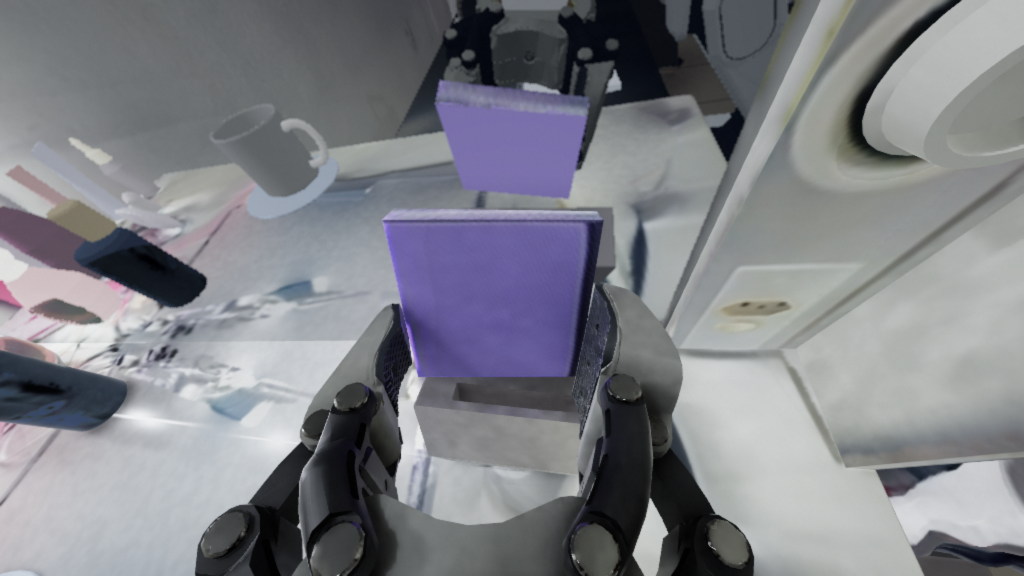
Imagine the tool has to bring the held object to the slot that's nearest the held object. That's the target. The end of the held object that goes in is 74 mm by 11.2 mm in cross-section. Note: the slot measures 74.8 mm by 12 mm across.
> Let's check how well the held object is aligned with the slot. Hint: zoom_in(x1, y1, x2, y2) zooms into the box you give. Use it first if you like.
zoom_in(340, 160, 690, 510)
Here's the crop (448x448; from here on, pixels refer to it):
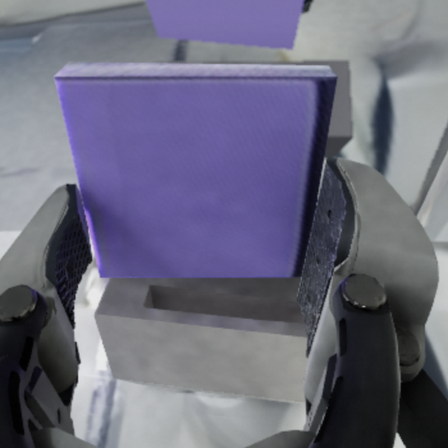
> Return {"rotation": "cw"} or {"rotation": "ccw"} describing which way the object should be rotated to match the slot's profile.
{"rotation": "cw"}
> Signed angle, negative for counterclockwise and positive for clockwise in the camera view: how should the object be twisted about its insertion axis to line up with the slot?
7°
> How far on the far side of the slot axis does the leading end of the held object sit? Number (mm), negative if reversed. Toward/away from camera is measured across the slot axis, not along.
-8
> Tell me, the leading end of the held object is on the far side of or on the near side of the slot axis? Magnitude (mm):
8 mm to the near side
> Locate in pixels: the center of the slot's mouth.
(229, 304)
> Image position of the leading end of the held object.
(202, 268)
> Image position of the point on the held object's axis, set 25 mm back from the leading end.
(201, 219)
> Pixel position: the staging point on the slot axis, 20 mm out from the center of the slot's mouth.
(230, 274)
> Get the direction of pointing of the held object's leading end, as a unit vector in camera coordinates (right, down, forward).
[-0.01, 0.81, 0.58]
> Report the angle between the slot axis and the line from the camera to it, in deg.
35
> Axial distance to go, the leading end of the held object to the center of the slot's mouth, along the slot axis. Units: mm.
34 mm
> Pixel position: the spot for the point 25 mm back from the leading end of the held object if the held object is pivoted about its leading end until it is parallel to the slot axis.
(200, 219)
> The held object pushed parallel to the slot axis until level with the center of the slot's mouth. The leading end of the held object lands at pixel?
(204, 321)
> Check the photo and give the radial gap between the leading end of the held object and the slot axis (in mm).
14
